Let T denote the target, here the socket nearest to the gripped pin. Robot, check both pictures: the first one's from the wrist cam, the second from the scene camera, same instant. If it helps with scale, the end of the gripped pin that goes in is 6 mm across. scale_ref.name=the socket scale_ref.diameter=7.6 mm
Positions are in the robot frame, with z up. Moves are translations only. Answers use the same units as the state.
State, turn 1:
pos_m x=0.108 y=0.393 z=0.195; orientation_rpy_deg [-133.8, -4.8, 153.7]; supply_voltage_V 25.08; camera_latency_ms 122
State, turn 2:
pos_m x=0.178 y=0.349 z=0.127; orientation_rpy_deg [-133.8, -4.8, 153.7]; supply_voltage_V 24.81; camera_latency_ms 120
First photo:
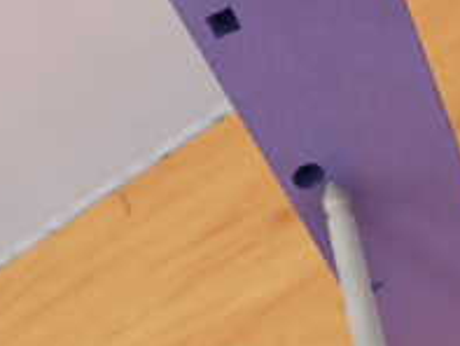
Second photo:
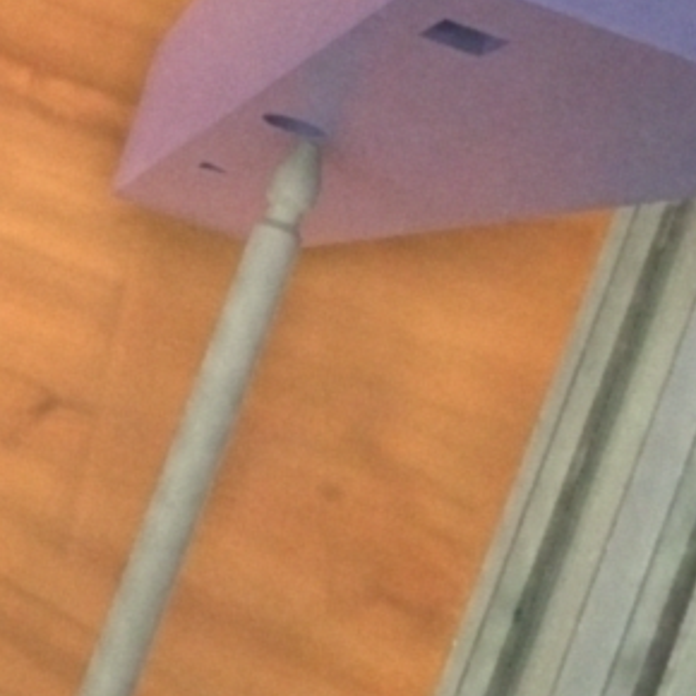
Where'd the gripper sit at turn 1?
x=0.108 y=0.393 z=0.195
